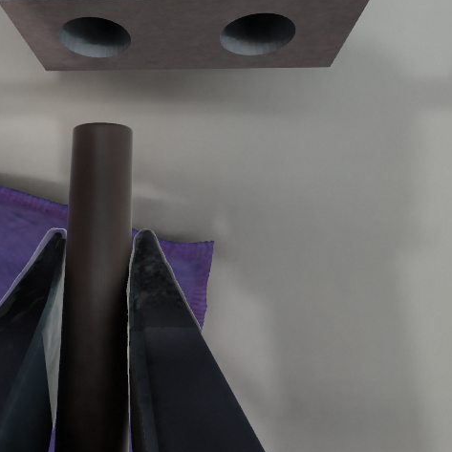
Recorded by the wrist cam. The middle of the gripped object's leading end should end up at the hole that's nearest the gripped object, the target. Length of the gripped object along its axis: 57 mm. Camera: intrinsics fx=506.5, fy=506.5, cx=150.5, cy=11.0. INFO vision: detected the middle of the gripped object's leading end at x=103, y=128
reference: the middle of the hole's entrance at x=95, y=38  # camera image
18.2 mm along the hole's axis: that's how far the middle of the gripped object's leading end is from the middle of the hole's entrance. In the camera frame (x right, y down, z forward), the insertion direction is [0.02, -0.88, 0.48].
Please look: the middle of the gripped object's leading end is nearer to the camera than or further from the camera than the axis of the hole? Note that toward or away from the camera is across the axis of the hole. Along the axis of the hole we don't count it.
Further

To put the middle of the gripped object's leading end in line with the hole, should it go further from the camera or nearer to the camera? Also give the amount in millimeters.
3.2 mm nearer

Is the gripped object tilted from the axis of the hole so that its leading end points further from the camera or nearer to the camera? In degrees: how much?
7° nearer

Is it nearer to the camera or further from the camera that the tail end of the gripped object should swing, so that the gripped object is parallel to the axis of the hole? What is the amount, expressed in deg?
7° nearer

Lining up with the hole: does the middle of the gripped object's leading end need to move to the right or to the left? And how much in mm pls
3.0 mm left

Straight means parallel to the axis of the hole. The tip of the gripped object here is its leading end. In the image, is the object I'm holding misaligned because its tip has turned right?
No
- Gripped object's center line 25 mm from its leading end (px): x=98, y=267
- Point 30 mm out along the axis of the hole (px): x=83, y=186
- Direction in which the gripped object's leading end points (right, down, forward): [0.00, -0.93, 0.37]
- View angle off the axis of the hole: 65°
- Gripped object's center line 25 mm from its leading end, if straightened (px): x=94, y=268
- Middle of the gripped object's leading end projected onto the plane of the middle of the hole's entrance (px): x=108, y=46
